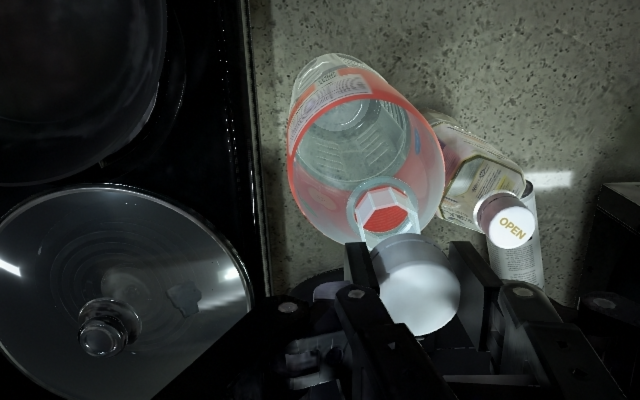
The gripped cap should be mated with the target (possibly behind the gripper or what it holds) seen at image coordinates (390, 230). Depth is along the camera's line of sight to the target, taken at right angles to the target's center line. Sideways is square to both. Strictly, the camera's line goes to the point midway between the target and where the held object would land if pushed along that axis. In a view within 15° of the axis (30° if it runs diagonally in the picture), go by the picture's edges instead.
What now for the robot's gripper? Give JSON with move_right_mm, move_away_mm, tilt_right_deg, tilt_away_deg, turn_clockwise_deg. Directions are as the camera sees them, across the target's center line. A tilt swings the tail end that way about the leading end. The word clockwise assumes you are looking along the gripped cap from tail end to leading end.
{"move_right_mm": 0.1, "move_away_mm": -5.8, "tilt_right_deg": 0, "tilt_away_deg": -1, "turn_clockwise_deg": 0}

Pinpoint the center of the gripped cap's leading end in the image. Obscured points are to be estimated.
[405, 269]

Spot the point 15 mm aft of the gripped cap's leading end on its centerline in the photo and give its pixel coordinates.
[414, 292]

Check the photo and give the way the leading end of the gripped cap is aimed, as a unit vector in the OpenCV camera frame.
[-0.04, -0.40, 0.92]

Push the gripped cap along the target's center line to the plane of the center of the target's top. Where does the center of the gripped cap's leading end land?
[394, 242]

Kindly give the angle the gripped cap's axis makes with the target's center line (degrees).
1 degree
